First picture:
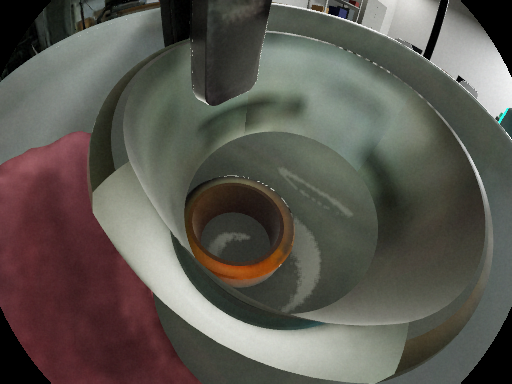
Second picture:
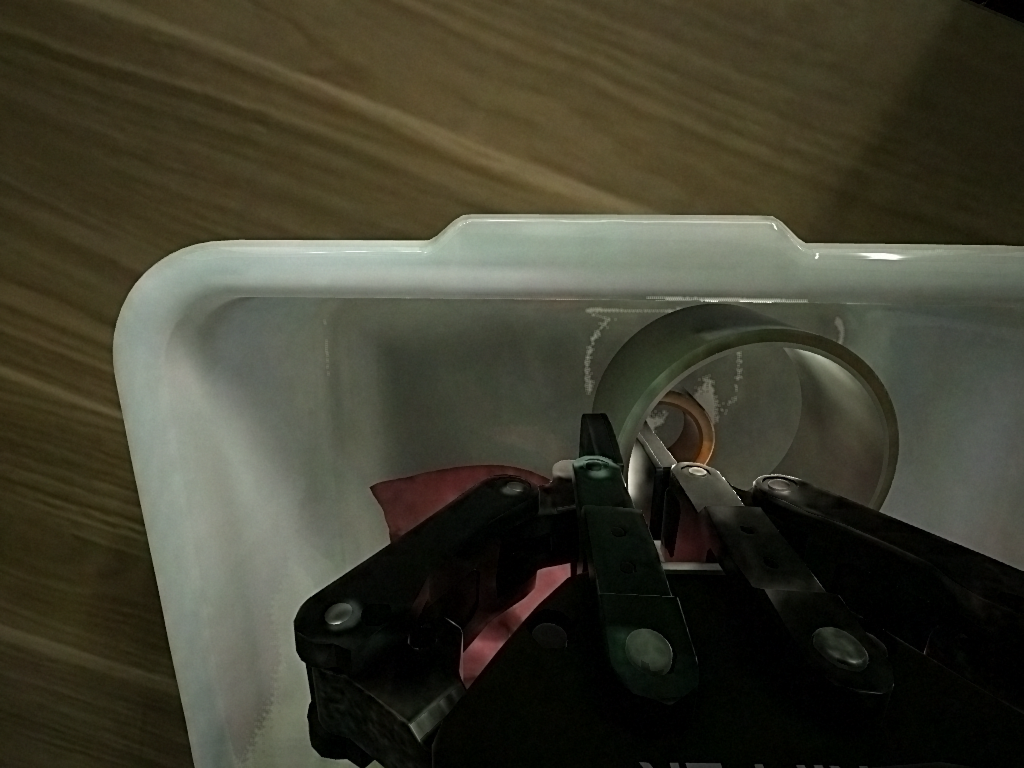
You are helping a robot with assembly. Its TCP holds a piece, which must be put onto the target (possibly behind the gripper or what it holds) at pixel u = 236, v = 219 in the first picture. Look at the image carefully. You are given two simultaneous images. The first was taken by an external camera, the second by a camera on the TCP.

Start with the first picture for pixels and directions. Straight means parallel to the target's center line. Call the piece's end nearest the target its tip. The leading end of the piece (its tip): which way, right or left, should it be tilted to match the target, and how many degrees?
Right, 2°

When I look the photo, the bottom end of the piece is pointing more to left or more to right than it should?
left

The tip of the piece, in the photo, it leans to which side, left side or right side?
left

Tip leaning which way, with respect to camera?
Away from the camera.

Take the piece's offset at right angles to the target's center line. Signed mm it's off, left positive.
-18 mm

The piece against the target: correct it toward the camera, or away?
toward the camera

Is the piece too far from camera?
Yes

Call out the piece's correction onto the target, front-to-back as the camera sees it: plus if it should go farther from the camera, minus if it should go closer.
-8 mm
